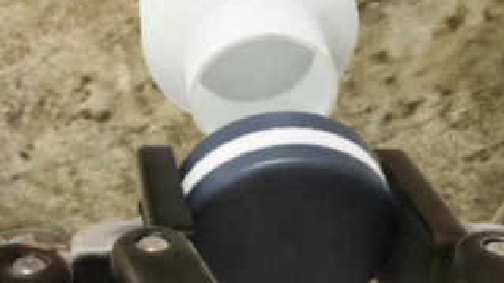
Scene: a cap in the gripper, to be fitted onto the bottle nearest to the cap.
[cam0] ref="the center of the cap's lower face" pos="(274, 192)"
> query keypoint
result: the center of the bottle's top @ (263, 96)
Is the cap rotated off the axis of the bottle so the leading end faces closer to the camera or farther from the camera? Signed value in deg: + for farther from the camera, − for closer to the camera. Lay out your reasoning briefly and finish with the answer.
If it were straight, the cap would be seen about 44° from end-on
It's seen about 43° from end-on
Its tail end leans 44 - 43 = 1° closer to the camera, so its leading end points farther from the camera
Final answer: 1

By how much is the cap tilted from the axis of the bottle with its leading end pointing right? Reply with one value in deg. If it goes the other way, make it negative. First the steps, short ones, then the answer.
Leading end at (274, 192)
10 mm back along its center line: (282, 229)
If it were straight, that would be at (282, 229)
The difference has a component of 0.3 px right
At about 5.57 px/mm, that's 0.3 / 5.57 = 0.1 mm
Its tail end leans asin(0.1 / 10) = 1° that way, so its leading end points left
Final answer: -1

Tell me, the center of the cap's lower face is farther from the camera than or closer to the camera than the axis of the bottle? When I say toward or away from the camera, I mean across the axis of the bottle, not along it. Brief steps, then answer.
Leading end at (274, 192), bottle at (263, 96)
Gap along the axis ≈ 26.8 mm
Pushed straight on, it lands at (255, 108)
Its miss has a component of 10.0 px farther from the camera
Scale that way ≈ 3.66 px/mm
Offset = 10.0 / 3.66 = 2.7 mm
Final answer: Farther
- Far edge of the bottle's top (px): (275, 150)
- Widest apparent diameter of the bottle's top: 149 px
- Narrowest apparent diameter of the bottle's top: 115 px
